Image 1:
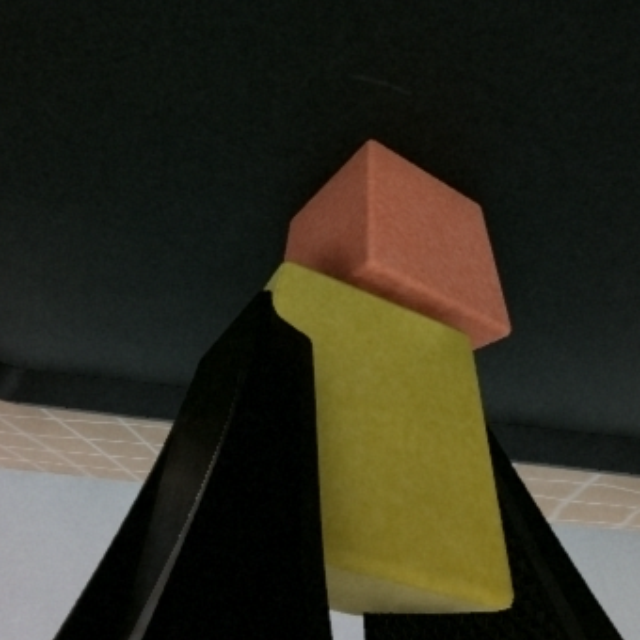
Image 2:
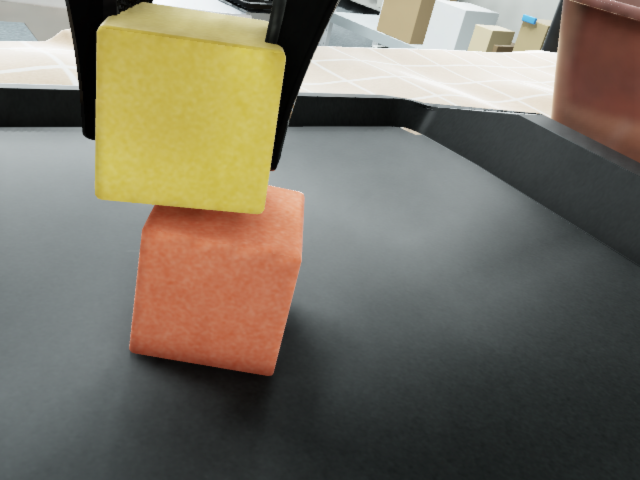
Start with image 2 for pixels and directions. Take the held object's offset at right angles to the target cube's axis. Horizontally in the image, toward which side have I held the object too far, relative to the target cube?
The left.
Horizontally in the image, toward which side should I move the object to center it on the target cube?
The right.
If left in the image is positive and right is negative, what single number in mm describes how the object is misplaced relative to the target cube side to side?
+11.7 mm
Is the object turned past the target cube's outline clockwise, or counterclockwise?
counterclockwise
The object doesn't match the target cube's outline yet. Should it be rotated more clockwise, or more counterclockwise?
It should be rotated more clockwise.
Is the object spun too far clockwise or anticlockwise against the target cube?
anticlockwise
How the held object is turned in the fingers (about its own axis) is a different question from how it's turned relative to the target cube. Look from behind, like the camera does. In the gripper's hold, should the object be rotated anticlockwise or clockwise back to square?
It should be rotated clockwise by 8.8 degrees.
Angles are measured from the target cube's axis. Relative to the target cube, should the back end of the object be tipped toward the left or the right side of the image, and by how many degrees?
Toward the right side, 2.5 degrees
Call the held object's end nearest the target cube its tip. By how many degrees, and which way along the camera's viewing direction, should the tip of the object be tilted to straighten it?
2.1° away from the camera
